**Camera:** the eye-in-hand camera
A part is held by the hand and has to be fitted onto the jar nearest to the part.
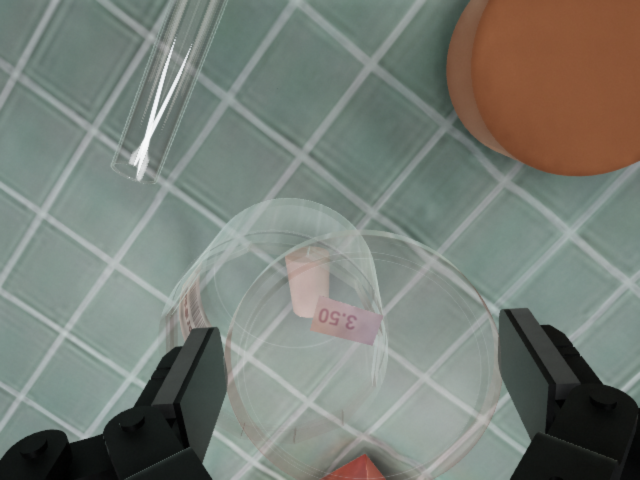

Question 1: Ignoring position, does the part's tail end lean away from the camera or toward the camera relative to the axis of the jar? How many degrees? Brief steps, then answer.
If it were straight, the part would be seen about 30° from end-on
It's seen about 24° from end-on
Its tail end leans 30 - 24 = 6° toward the camera, so its leading end points away from the camera
Answer: 6° toward
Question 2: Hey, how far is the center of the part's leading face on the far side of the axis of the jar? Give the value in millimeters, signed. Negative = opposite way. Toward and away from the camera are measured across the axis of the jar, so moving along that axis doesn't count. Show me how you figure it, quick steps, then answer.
Leading end at (360, 358), jar at (272, 352)
Gap along the axis ≈ 10.5 mm
Pushed straight on, it lands at (359, 342)
Its miss has a component of 19.9 px toward the camera
Scale that way ≈ 2.64 px/mm
Offset = 19.9 / 2.64 = 7.5 mm
Answer: -7.5
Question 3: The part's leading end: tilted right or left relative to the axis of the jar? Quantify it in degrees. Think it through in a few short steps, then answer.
Leading end at (360, 358)
10 mm back along its center line: (360, 373)
If it were straight, that would be at (361, 376)
The difference has a component of 0.8 px left
At about 3.39 px/mm, that's 0.8 / 3.39 = 0.2 mm
Its tail end leans asin(0.2 / 10) = 1° that way, so its leading end points right
Answer: 1° right
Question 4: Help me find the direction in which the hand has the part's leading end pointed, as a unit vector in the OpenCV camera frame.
[0.06, -0.19, 0.98]
